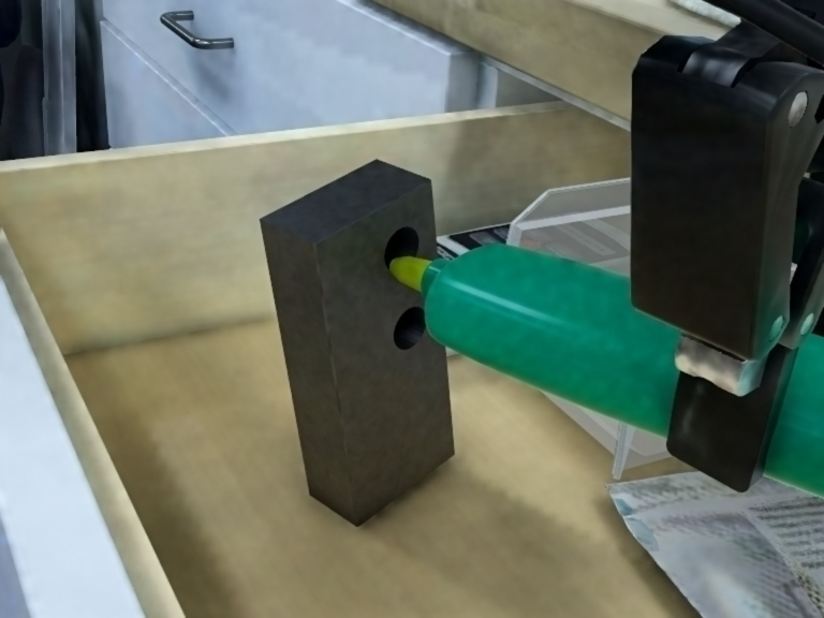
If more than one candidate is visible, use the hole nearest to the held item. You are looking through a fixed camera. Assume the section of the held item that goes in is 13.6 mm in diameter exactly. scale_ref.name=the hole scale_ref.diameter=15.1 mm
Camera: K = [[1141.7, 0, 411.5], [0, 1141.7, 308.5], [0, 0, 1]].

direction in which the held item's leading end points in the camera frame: [-0.73, -0.27, 0.63]
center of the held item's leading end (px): (394, 265)
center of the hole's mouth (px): (401, 249)
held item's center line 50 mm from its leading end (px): (521, 309)
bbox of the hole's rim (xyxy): [384, 226, 418, 272]
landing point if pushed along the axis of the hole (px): (390, 263)
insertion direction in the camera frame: [-0.71, -0.34, 0.62]
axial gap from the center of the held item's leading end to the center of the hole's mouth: 2 mm
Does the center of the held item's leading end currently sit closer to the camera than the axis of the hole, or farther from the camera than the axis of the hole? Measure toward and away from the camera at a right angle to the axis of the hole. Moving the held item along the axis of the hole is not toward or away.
closer
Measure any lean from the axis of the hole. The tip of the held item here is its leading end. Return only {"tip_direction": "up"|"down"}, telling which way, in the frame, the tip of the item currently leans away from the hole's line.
{"tip_direction": "down"}
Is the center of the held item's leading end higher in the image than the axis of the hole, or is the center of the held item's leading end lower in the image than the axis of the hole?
lower
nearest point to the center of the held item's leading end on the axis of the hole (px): (406, 251)
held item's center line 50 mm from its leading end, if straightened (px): (518, 321)
